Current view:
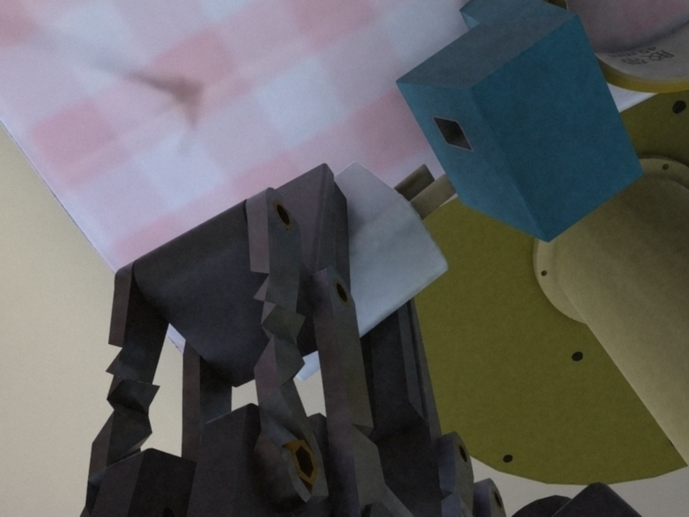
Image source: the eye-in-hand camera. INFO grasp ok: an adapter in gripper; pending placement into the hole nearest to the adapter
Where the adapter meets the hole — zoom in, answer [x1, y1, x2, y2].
[290, 90, 550, 350]
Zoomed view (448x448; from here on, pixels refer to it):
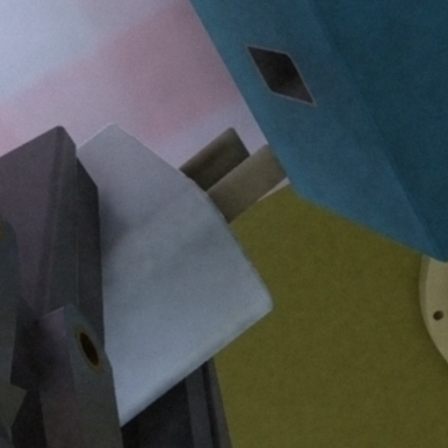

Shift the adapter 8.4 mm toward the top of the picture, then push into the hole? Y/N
No. Tilt the adapter's tail end 2° toward the top of the picture, pivoting on its leading end. Roll it 5° anticlockwise, as seen from its tail end. Then make that move, and slide it straight in.

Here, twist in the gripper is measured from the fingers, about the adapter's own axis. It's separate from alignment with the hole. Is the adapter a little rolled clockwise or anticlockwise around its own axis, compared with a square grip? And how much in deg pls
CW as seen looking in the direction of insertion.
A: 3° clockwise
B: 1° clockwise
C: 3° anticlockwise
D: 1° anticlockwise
C

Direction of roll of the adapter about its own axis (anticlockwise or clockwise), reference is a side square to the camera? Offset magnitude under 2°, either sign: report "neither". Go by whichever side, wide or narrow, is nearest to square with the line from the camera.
Clockwise

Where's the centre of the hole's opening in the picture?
[279, 74]

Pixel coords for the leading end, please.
[260, 149]

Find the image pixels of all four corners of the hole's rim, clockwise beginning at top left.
[246, 45], [288, 54], [314, 104], [270, 91]

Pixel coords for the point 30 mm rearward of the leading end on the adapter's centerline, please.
[114, 259]

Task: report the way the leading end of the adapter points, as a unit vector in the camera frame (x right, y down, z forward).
[0.80, -0.60, 0.04]

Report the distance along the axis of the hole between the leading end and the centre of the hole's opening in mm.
9.8 mm

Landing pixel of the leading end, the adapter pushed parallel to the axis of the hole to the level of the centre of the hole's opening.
[308, 115]

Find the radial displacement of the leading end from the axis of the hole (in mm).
8.4 mm
